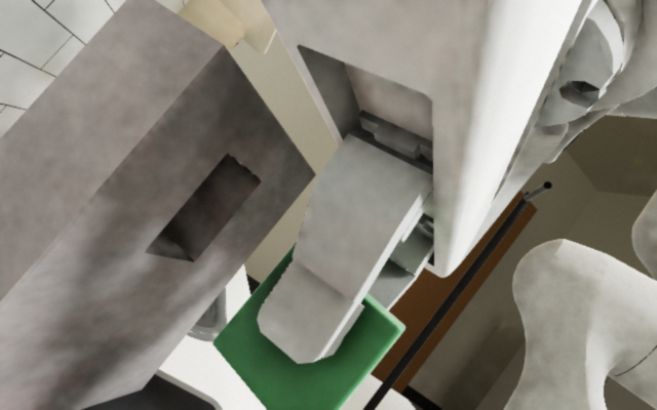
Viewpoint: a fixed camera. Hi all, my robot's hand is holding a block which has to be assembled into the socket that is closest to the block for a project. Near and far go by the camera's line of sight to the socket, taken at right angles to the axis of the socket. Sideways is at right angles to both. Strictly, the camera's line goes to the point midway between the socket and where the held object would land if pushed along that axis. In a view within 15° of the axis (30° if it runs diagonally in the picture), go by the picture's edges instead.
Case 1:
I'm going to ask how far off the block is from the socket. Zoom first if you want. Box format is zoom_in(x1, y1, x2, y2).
zoom_in(60, 20, 450, 410)
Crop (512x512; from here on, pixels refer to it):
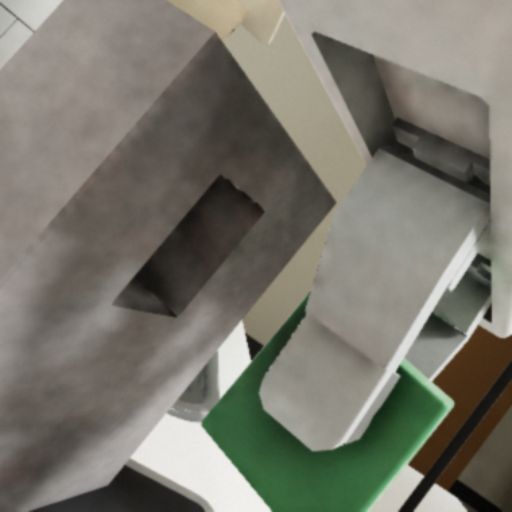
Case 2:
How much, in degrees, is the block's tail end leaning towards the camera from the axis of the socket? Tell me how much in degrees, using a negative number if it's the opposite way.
3
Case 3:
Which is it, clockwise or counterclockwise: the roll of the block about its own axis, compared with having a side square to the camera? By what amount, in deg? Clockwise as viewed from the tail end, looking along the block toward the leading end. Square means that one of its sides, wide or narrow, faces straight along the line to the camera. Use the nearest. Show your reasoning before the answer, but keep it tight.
Across its leading end, its midline runs from (227, 420) to (330, 296)
Square to the camera, that would run from (219, 419) to (334, 301)
So it's rolled about 13° counterclockwise
Final answer: counterclockwise, 13 deg
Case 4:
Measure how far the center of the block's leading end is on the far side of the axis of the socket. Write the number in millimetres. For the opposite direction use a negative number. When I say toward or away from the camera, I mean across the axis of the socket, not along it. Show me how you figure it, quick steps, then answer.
Leading end at (279, 357), socket at (197, 252)
Gap along the axis ≈ 33.2 mm
Pushed straight in, it lands at (191, 275)
Its miss has a component of 12.2 px farther from the camera
Scale that way ≈ 2.07 px/mm
Offset = 12.2 / 2.07 = 5.9 mm
Final answer: 5.9
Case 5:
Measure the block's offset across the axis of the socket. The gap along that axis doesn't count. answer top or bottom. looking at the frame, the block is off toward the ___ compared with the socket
bottom
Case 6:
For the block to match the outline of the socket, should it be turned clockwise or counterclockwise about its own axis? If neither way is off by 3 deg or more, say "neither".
neither
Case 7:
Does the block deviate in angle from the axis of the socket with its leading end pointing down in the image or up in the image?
up
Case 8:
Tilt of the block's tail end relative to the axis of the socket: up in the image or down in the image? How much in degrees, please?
down, 2 deg
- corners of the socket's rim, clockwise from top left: (221, 172), (266, 210), (177, 317), (109, 305)
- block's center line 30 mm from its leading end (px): (372, 451)
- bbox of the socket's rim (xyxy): [109, 172, 266, 317]
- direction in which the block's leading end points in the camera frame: [-0.72, -0.57, 0.38]
